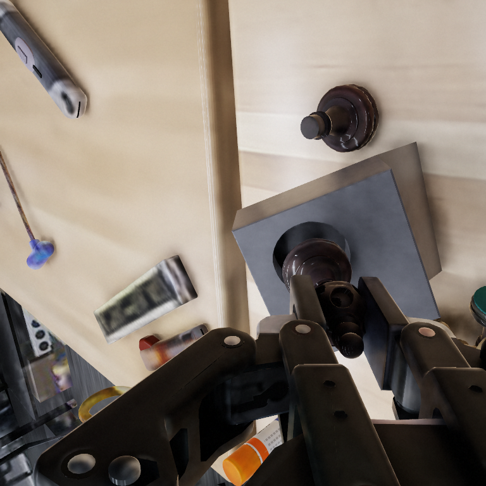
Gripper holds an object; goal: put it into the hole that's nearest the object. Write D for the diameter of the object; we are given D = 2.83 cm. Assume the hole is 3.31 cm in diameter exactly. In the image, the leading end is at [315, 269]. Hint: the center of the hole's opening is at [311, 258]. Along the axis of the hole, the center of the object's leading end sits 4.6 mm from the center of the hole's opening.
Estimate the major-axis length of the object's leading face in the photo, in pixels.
67
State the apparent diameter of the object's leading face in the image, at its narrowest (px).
62
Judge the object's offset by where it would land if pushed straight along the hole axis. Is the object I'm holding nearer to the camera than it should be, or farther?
It's farther than it should be.
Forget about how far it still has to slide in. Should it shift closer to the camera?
Yes
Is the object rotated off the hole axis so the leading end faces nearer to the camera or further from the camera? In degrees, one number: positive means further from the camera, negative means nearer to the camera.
2
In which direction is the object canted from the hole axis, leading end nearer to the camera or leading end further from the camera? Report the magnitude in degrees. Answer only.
2° further
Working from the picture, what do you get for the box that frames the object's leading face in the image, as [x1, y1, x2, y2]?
[282, 237, 348, 300]
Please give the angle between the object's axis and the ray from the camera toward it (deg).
22
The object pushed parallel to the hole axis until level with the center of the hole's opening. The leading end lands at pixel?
[314, 265]
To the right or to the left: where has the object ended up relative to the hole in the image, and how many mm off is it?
To the right, 0.7 mm
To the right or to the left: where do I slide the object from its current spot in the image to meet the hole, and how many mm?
To the left, 0.7 mm
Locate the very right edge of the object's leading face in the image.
[348, 261]
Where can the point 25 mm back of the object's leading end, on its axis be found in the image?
[326, 291]
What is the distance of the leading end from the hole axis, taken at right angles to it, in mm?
3.5
